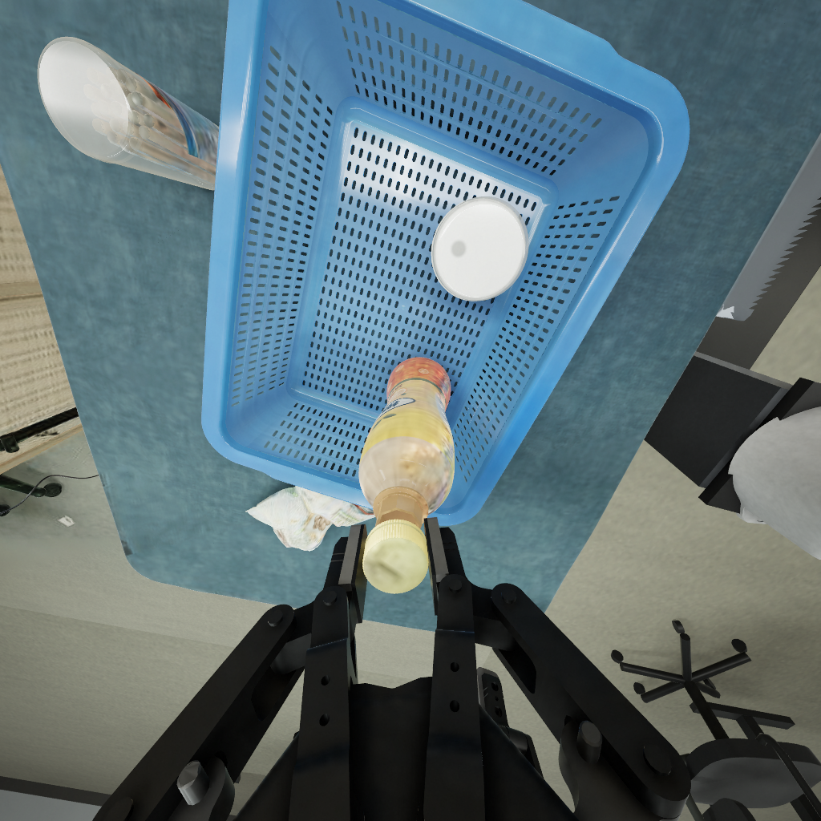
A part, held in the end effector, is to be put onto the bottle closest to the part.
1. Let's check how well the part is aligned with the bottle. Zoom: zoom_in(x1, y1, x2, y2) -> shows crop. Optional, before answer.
zoom_in(350, 490, 470, 610)
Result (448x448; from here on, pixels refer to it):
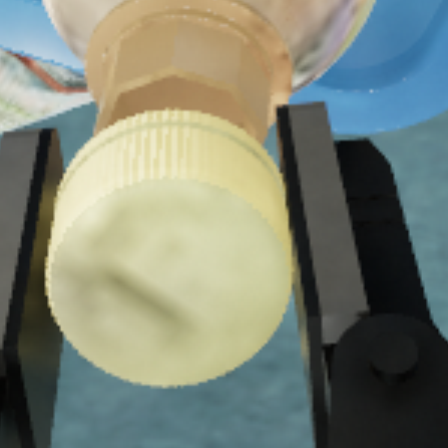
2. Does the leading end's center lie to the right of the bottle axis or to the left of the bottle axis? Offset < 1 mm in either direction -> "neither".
neither
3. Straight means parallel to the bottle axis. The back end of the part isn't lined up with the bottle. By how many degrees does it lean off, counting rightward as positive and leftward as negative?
+4°
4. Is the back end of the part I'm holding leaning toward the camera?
Yes.
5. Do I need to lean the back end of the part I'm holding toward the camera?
No.
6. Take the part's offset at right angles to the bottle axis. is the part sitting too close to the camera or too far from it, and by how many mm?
too close to the camera, 1.8 mm
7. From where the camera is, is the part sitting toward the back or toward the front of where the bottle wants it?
front
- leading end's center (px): (172, 213)
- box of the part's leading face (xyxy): [55, 108, 288, 315]
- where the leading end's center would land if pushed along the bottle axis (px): (183, 125)
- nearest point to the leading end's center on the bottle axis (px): (167, 223)
